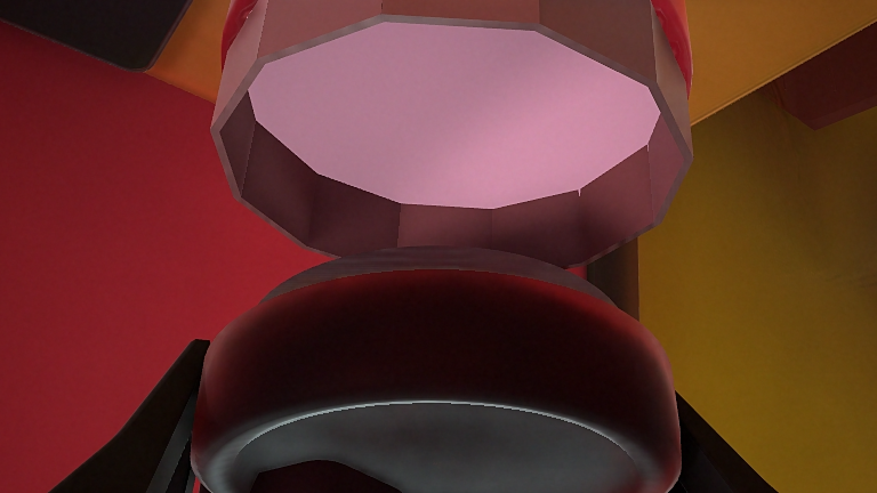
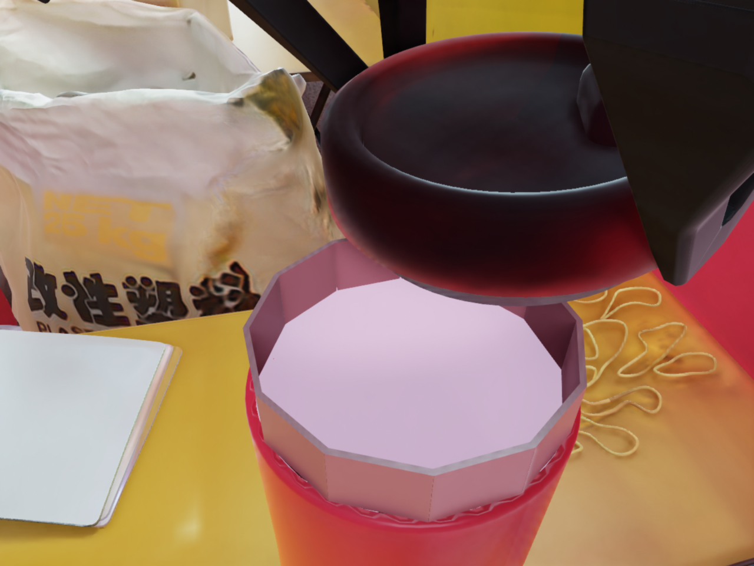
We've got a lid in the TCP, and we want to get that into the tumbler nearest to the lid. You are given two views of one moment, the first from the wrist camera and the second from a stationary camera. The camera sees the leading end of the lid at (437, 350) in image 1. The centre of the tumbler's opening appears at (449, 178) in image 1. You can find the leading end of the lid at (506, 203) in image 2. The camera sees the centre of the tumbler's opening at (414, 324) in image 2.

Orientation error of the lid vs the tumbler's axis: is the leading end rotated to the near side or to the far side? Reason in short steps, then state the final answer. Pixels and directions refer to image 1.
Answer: Leading end at (437, 350)
20 mm back along its center line: (434, 451)
If it were straight, that would be at (431, 454)
The difference has a component of 2.8 px to the near side
At about 1.47 px/mm, that's 2.8 / 1.47 = 1.9 mm
Its back end leans asin(1.9 / 20) = 5° that way, so its leading end points to the far side
=> far side

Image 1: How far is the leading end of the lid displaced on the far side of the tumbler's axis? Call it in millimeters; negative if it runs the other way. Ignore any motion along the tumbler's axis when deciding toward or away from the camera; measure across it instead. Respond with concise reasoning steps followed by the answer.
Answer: Image 1: leading end at (437, 350), tumbler at (449, 178)
Image 2: leading end at (506, 203), tumbler at (414, 324)
Let g be the gap along the axis, d the offset away from image 1's camera, and s the offset to the right in image 1
s ≈ -0.6 mm
In image 1 it looks 32.7 mm out along the axis: 0.84 g + 0.54 d = 32.7
In image 2 it looks 20.6 mm across the axis (right is positive): 0.6 d - 0.8 s = 20.6
Solving: g = 17.4 mm, d = 33.5 mm
=> 33.5

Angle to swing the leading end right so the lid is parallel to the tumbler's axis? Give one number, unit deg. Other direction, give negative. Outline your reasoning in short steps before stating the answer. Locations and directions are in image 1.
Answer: Leading end at (437, 350)
20 mm back along its center line: (434, 451)
If it were straight, that would be at (431, 454)
The difference has a component of 2.8 px right
At about 5.6 px/mm, that's 2.8 / 5.6 = 0.5 mm
Its back end leans asin(0.5 / 20) = 1° that way, so its leading end points left
=> 1
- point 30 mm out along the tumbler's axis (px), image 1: (440, 347)
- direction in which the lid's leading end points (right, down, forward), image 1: [0.02, -0.83, 0.56]
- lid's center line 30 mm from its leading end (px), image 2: (516, 84)
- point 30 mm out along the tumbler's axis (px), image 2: (420, 213)
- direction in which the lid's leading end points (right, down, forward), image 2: [0.08, 0.74, 0.67]
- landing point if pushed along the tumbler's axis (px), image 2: (496, 261)
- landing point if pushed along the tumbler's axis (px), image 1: (441, 269)
